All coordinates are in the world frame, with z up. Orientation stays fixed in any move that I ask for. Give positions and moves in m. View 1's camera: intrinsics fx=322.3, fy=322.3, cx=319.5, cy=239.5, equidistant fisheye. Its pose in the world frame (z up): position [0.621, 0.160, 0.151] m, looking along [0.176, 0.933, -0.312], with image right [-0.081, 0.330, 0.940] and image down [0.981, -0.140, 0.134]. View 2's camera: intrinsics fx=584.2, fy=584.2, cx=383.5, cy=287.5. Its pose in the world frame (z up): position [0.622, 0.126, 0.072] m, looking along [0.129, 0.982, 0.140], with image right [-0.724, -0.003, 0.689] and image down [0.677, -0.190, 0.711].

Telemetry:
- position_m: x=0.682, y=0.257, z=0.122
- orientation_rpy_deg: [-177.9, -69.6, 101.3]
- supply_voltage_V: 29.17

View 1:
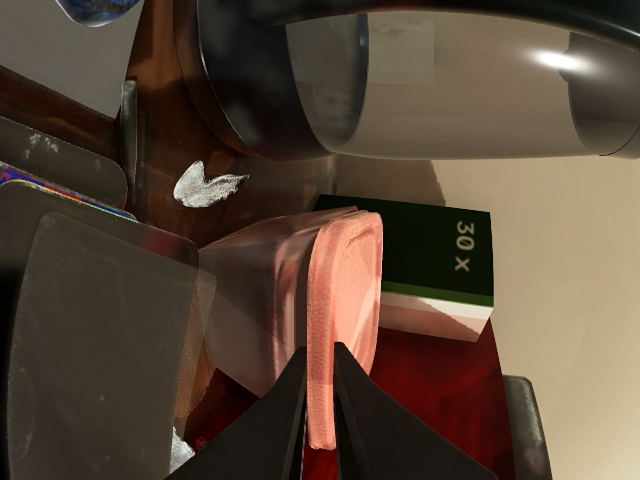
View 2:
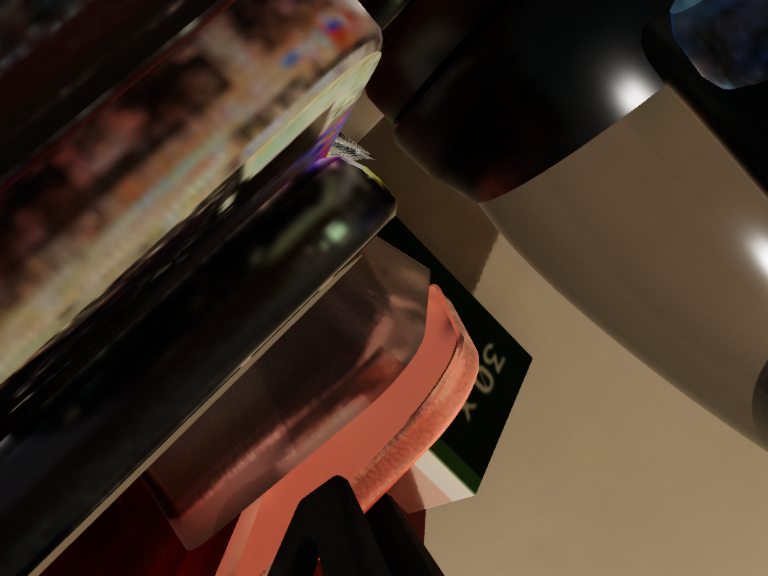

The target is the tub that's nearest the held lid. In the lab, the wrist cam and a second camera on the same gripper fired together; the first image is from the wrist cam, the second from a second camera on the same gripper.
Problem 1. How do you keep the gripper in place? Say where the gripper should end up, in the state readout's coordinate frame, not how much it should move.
x=0.682, y=0.257, z=0.122
